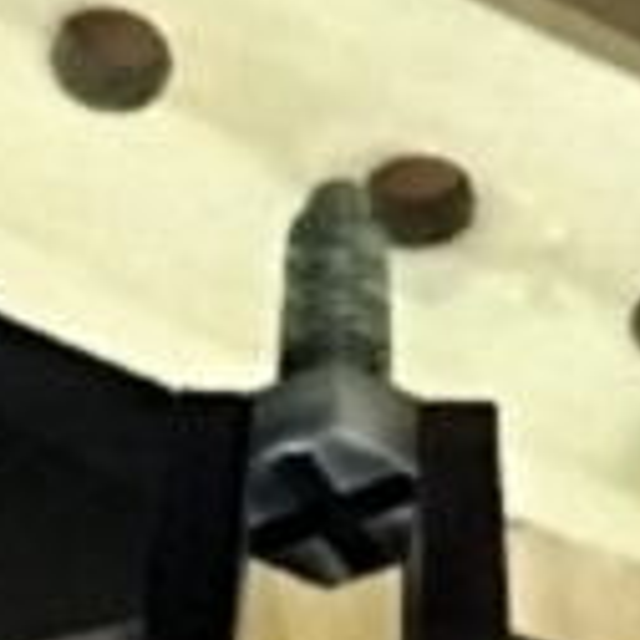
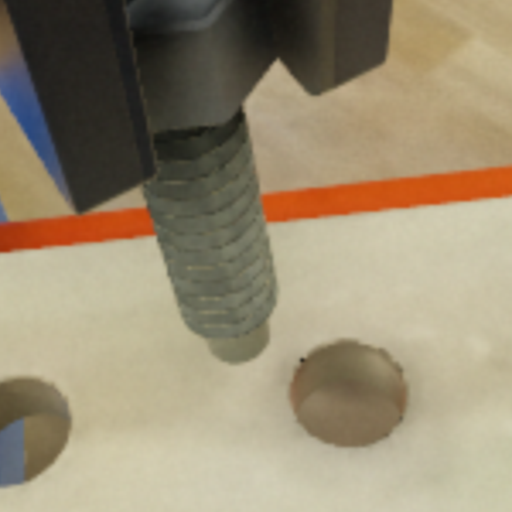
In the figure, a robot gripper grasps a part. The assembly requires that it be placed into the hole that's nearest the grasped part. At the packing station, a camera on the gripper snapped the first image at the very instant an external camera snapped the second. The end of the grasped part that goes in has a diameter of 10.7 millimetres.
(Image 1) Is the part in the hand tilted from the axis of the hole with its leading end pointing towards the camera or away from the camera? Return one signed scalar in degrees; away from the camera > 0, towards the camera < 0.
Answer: 5
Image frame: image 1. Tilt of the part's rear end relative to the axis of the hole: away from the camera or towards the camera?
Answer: Towards
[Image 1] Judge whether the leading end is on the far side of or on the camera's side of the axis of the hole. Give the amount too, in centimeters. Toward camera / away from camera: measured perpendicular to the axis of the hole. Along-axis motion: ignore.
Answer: Camera's side, 0.84 cm
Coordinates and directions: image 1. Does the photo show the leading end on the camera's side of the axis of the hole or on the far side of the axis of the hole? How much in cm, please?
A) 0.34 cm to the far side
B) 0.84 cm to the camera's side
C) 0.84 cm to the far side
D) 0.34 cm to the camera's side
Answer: B
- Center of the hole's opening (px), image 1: [417, 203]
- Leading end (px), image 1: [338, 203]
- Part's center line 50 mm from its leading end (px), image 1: [330, 505]
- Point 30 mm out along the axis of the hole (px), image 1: [427, 371]
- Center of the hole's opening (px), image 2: [348, 391]
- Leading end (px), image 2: [238, 338]
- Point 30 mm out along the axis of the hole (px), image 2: [345, 244]
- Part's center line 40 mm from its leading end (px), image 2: [172, 72]
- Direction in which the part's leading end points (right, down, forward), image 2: [0.10, 0.70, 0.71]
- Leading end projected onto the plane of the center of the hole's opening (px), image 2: [247, 384]
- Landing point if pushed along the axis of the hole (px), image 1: [338, 149]
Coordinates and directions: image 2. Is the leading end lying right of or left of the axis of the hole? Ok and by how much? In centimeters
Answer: Left, 1.21 cm
